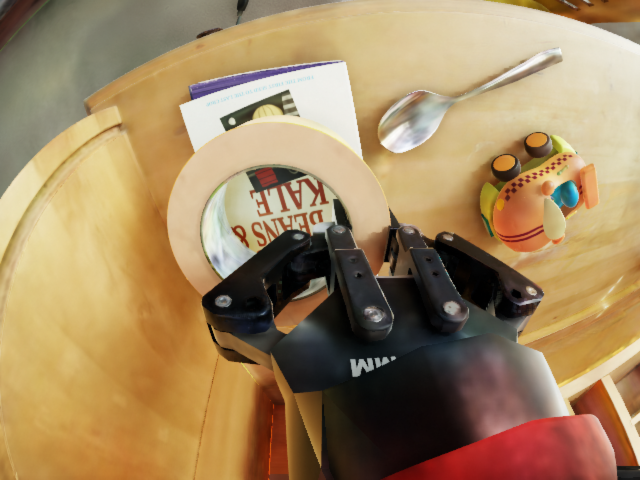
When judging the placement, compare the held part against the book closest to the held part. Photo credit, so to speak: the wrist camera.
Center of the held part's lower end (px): (281, 208)
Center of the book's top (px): (292, 208)
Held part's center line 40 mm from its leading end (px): (274, 236)
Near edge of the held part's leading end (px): (297, 116)
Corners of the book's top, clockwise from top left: (177, 105), (346, 59), (379, 287), (260, 307)
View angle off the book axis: 27°
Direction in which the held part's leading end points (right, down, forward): [-0.04, -0.47, 0.88]
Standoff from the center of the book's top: 9.6 mm
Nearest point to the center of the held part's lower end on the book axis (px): (291, 214)
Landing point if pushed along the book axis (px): (282, 201)
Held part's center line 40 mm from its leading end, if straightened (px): (274, 242)
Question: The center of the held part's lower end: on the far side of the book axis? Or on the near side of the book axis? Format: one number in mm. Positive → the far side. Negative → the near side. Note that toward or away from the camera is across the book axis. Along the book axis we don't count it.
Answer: -3.6
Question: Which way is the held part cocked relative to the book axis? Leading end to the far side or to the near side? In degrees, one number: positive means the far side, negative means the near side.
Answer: 5
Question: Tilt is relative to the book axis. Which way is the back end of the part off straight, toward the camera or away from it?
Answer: Toward the camera, by 5°.
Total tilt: 5°
